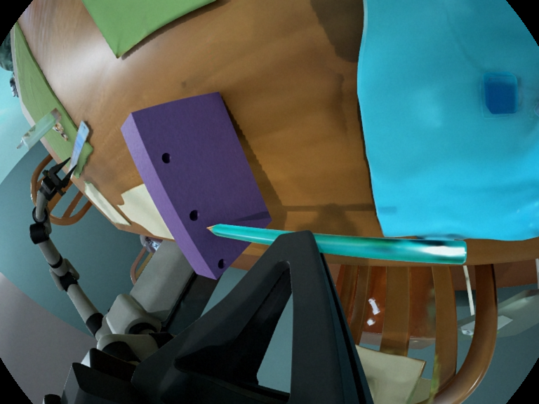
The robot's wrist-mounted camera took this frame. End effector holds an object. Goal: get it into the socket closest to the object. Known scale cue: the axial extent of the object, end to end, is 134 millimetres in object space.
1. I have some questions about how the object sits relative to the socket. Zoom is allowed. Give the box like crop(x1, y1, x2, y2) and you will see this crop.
crop(160, 180, 260, 280)
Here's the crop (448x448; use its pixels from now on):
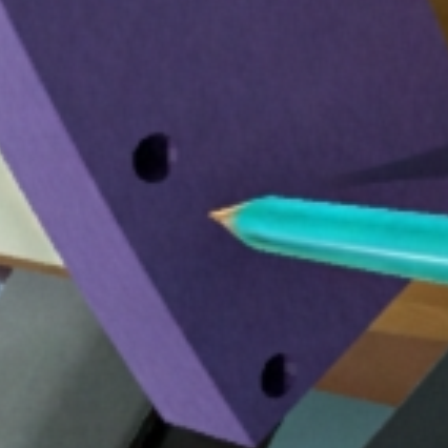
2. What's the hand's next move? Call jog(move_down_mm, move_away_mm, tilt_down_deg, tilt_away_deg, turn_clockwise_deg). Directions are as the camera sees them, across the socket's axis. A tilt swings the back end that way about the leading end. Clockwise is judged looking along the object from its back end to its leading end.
jog(-8.5, -3.5, -4, 5, 0)
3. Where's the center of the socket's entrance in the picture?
(155, 158)
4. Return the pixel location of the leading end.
(211, 214)
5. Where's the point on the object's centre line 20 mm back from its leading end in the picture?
(290, 226)
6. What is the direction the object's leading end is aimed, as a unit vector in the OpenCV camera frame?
[-0.74, 0.01, 0.68]
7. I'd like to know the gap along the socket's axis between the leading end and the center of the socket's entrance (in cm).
0.91
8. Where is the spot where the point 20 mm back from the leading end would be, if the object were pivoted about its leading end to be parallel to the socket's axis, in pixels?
(300, 215)
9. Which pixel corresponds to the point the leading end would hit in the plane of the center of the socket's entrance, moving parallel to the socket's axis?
(176, 213)
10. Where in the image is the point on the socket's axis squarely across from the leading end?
(189, 155)
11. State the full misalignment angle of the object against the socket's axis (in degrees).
6
